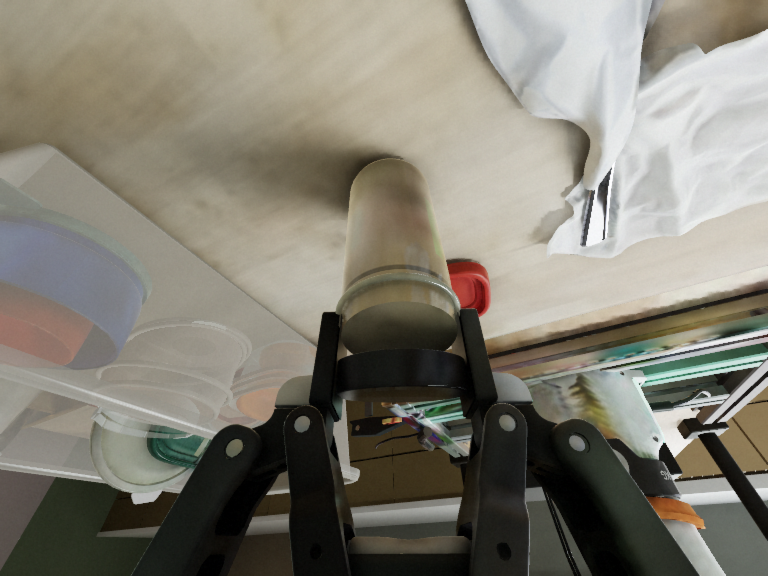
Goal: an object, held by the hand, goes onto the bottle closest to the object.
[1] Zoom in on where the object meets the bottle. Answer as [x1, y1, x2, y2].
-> [310, 260, 520, 470]
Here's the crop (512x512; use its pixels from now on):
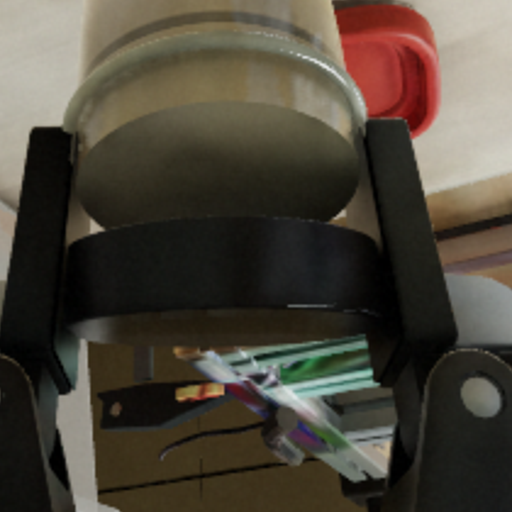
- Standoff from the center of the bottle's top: 7.4 mm
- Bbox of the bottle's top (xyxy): [77, 101, 358, 255]
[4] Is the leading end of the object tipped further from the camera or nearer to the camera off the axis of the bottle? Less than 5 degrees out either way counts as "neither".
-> Nearer
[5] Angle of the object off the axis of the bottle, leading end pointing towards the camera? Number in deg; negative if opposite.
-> 15
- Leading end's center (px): (219,256)
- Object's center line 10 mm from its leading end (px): (221,321)
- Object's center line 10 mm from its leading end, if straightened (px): (223,316)
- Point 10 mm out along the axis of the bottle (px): (221,246)
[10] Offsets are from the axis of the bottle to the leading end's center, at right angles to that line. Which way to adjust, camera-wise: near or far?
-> Near.
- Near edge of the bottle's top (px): (212,100)
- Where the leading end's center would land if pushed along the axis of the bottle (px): (216,215)
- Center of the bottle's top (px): (217,189)
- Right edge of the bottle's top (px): (360,180)
